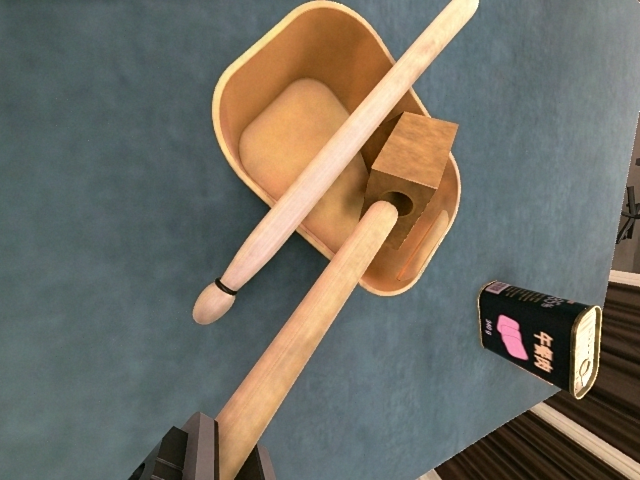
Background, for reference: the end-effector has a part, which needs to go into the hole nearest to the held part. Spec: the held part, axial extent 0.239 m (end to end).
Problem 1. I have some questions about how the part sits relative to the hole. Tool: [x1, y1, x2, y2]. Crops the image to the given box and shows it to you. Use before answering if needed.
[320, 180, 460, 320]
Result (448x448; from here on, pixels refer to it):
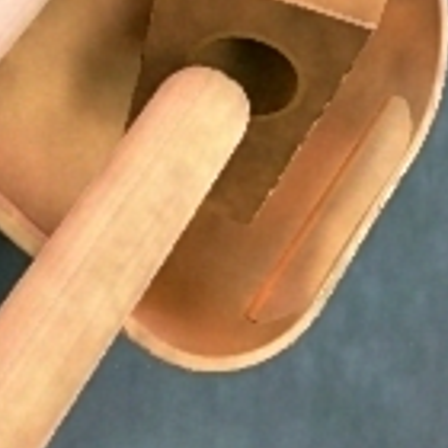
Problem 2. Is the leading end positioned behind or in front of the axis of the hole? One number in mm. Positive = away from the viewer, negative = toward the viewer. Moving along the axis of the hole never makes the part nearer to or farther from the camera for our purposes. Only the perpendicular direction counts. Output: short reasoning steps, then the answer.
Leading end at [212, 94], hole at [242, 78]
Gap along the axis ≈ 3.0 mm
Pushed straight in, it lands at [218, 81]
Its miss has a component of 11.5 px away from the viewer
Scale that way ≈ 4.28 px/mm
Offset = 11.5 / 4.28 = 2.7 mm
Answer: 2.7
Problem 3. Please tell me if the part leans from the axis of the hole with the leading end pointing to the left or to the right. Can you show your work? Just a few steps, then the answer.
Leading end at [212, 94]
50 mm back along its center line: [53, 329]
If it were straight, that would be at [92, 352]
The difference has a component of 45.8 px to the left
At about 7.51 px/mm, that's 45.8 / 7.51 = 6.1 mm
Its back end leans asin(6.1 / 50) = 7° that way, so its leading end points to the right
Answer: Right
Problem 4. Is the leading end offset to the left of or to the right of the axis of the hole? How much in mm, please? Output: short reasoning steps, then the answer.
Leading end at [212, 94], hole at [242, 78]
Gap along the axis ≈ 3.0 mm
Pushed straight in, it lands at [218, 81]
Its miss has a component of 21.0 px to the left
Scale that way ≈ 6.14 px/mm
Offset = 21.0 / 6.14 = 3.4 mm
Answer: Left, 3.4 mm
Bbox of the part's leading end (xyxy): [174, 61, 253, 125]
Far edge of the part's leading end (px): [201, 119]
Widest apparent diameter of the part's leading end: 84 px
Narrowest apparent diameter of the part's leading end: 57 px
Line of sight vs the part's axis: 48°
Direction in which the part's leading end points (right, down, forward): [0.57, -0.70, 0.42]
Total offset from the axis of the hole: 4.3 mm
